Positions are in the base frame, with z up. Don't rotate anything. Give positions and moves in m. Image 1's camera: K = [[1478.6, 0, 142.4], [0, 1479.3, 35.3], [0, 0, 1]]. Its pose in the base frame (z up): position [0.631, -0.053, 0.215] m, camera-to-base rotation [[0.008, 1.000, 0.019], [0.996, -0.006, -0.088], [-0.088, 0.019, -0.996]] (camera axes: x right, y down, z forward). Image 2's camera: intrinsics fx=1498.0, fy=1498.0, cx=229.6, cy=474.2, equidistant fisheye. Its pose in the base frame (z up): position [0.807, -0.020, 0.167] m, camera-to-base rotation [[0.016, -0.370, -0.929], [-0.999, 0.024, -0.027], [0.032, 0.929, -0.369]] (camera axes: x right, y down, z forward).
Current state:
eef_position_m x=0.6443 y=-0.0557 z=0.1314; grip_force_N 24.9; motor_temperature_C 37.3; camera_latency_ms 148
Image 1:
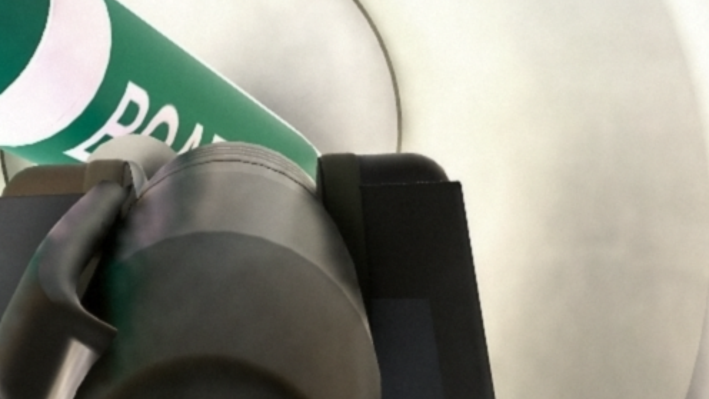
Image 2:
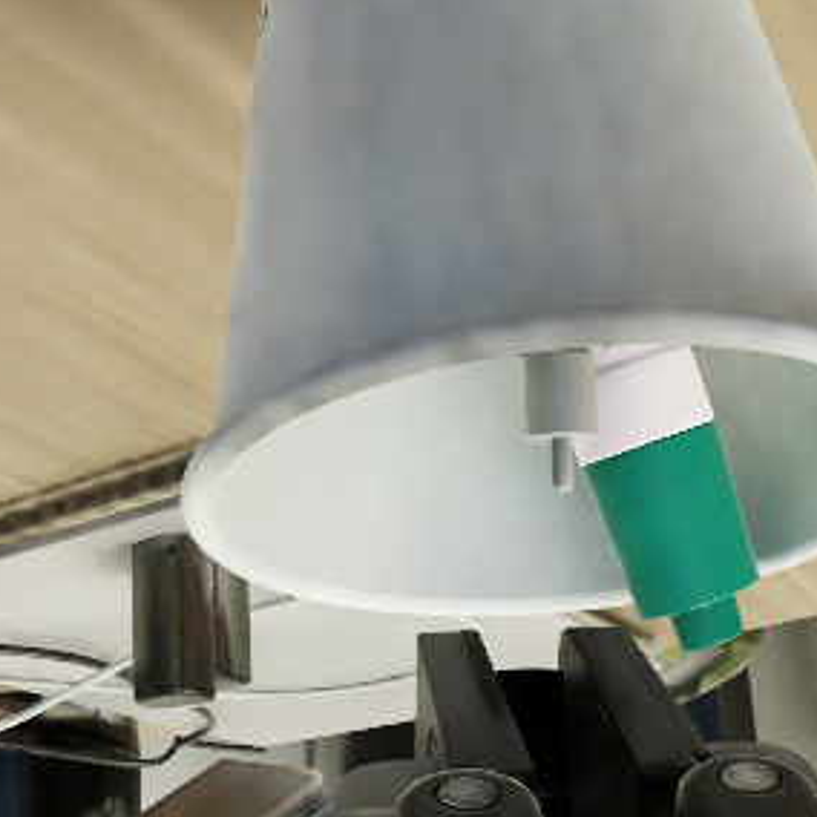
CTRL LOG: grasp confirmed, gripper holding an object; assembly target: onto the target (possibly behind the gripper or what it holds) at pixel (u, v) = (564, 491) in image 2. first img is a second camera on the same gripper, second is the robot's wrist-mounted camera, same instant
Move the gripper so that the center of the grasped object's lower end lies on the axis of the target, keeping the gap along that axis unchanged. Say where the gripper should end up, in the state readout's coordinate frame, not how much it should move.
x=0.6431 y=-0.0642 z=0.1314
